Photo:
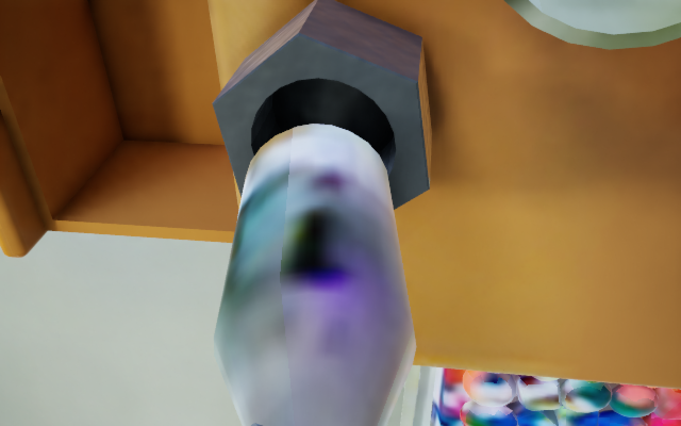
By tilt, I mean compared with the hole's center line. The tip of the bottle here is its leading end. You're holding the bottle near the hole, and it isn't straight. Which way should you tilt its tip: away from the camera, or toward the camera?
toward
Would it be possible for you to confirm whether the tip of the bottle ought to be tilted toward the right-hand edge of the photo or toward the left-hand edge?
It ought to be tilted toward the right-hand edge.
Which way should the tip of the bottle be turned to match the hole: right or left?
Right
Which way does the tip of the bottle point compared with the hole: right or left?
Left
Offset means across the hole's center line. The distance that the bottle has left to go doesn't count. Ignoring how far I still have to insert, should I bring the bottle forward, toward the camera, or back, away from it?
I should bring it forward.
